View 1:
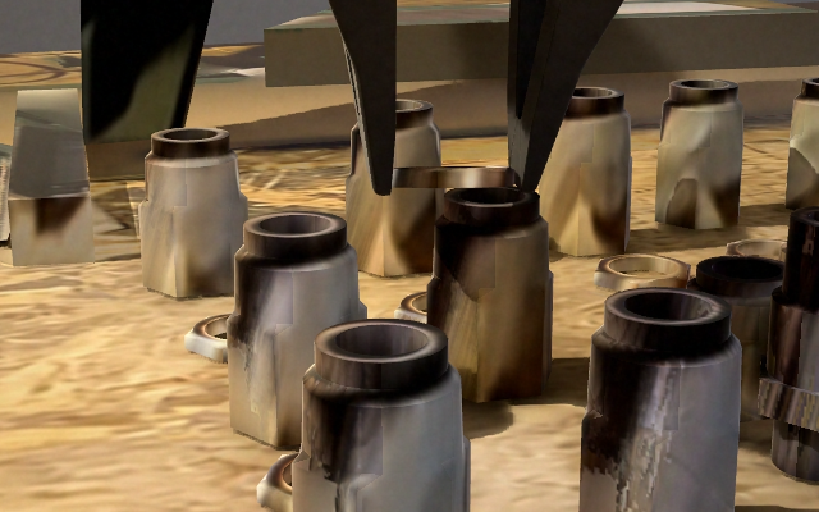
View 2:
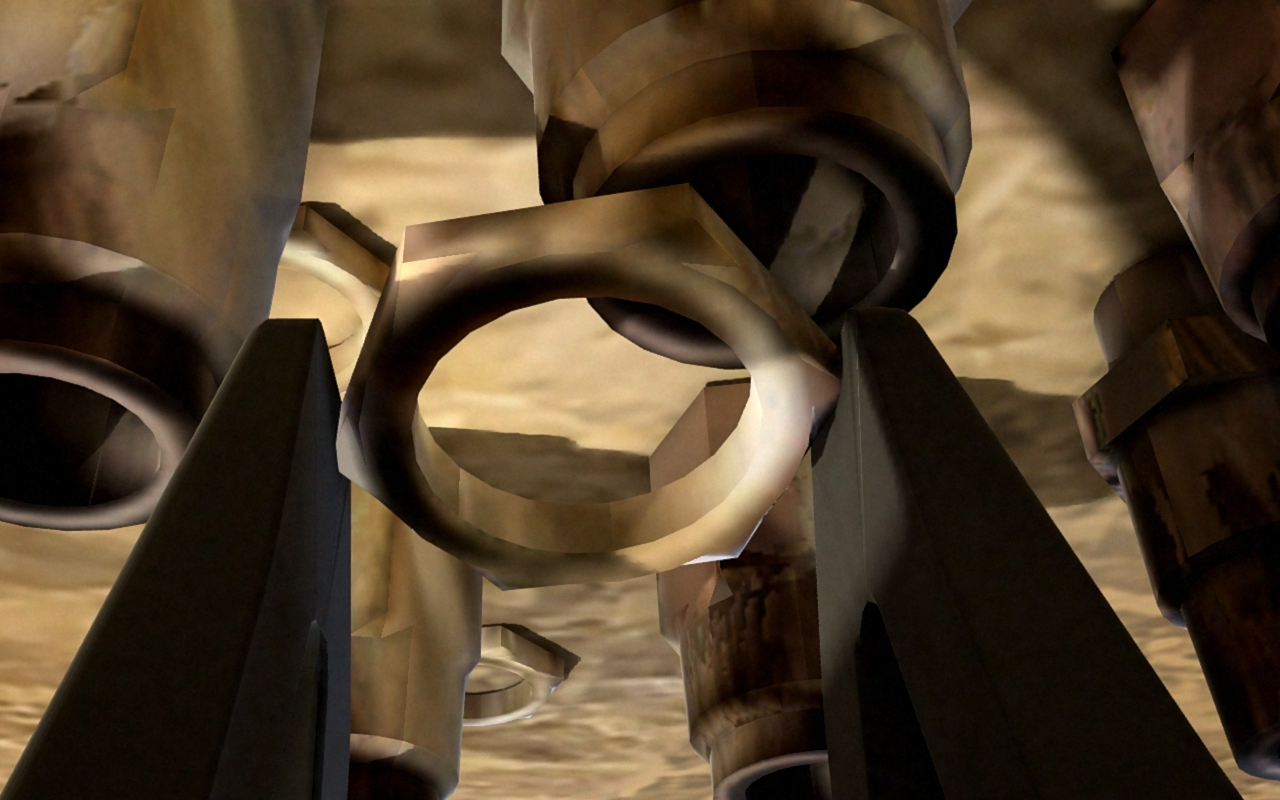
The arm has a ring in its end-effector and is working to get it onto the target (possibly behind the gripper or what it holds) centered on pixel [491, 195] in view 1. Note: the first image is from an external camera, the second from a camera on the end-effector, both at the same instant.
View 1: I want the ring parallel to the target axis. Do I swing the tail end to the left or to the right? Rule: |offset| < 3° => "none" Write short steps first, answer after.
Leading end at (452, 186)
10 mm back along its center line: (451, 139)
If it were straight, that would be at (452, 140)
The difference has a component of 0.8 px to the left
At about 4.7 px/mm, that's 0.8 / 4.7 = 0.2 mm
Its tail end leans asin(0.2 / 10) = 1° that way, so its leading end points to the right
=> none
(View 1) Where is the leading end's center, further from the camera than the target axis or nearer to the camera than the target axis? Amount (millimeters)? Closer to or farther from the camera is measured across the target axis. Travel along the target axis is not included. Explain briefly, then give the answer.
View 1: leading end at (452, 186), target at (491, 195)
View 2: leading end at (585, 387), target at (764, 252)
Let g be the gap along the axis, d the offset away from view 1's camera, and s the offset to the right in view 1
s ≈ -8.6 mm
In view 1 it looks 2.0 mm out along the axis: 0.97 g + 0.24 d = 2.0
In view 2 it looks 6.1 mm out along the axis: 0.74 g - 0.62 d + 0.25 s = 6.1
Solving: g = 4.1 mm, d = -8.4 mm
=> nearer, 8.4 mm
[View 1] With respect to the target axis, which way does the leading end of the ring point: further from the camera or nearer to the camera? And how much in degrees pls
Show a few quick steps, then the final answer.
If it were straight, the ring would be seen about 77° from end-on
It's seen about 88° from end-on
Its tail end leans 88 - 77 = 11° further from the camera, so its leading end points nearer to the camera
=> nearer, 11°
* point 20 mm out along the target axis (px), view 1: (492, 105)
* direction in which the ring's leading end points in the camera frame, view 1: [0.01, 1.00, 0.08]
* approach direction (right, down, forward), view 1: [0.00, 0.96, 0.28]
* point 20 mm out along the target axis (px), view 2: (807, 568)
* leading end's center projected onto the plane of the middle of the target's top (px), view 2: (583, 331)
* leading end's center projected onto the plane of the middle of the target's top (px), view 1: (452, 204)
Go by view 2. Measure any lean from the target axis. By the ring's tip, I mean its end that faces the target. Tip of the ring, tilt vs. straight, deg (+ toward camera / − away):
-11°
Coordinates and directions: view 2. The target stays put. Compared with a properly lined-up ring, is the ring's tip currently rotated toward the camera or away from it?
The tip is rotated 11° away from the camera.
